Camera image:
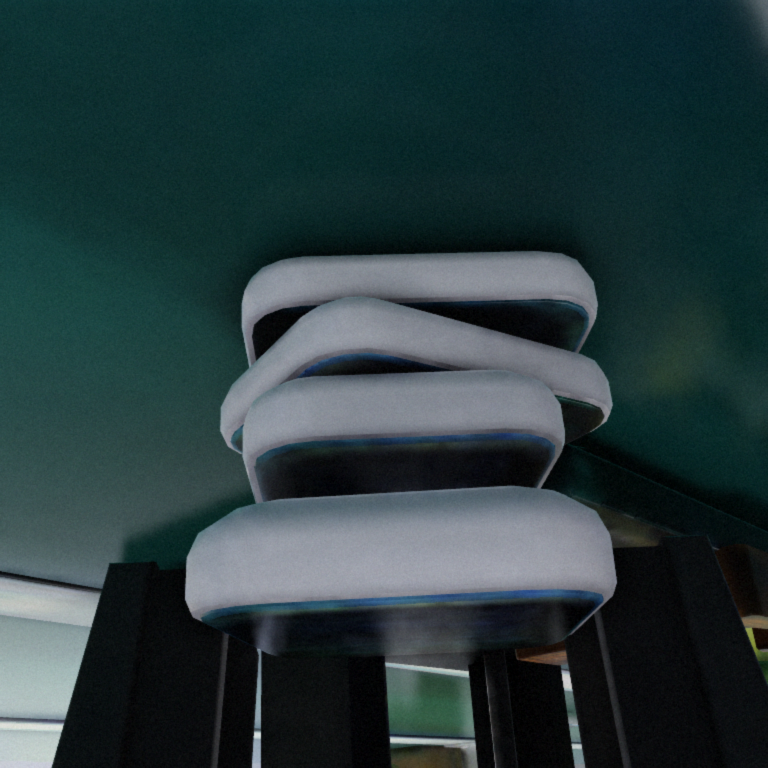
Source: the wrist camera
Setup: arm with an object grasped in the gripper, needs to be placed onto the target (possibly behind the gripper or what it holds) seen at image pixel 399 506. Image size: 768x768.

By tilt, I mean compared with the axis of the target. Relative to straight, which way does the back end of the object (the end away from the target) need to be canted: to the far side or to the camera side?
Camera side
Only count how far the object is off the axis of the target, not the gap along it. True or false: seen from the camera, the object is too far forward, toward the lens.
True
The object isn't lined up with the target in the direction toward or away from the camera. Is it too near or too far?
Too near
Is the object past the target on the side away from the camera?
No
